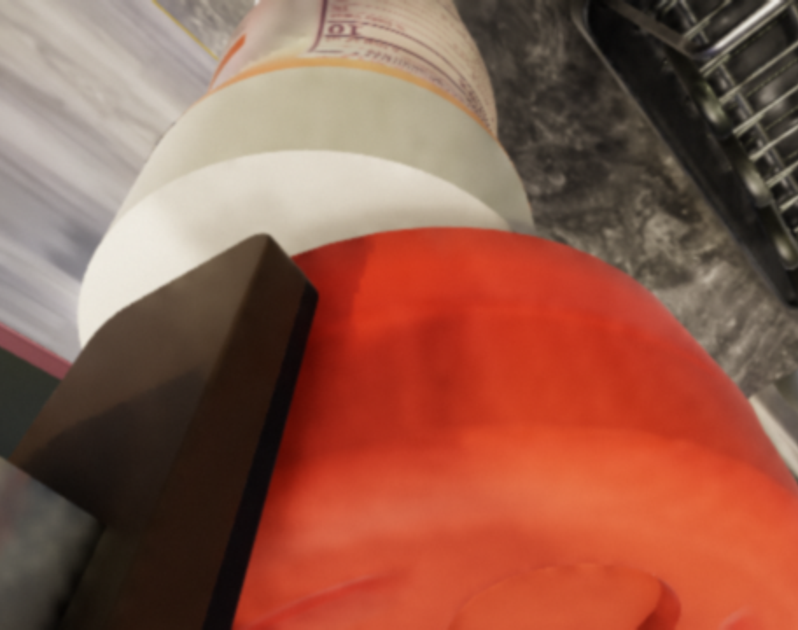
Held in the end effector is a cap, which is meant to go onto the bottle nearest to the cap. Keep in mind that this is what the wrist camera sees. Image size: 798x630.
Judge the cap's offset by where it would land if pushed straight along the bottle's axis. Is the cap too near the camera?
No
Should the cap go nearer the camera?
Yes
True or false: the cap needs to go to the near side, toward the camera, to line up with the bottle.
True
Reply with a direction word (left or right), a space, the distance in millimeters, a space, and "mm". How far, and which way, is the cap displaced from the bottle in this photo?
right 14.3 mm
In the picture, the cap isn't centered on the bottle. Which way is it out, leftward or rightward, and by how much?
Rightward, 14.3 mm
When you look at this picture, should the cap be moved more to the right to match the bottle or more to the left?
left
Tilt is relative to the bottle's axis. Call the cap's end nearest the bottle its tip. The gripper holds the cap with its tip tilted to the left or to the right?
The tip is tilted to the left.
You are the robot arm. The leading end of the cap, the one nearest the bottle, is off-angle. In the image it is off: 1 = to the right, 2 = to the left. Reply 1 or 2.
2
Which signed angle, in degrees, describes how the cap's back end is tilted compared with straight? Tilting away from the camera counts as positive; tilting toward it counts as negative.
-3°
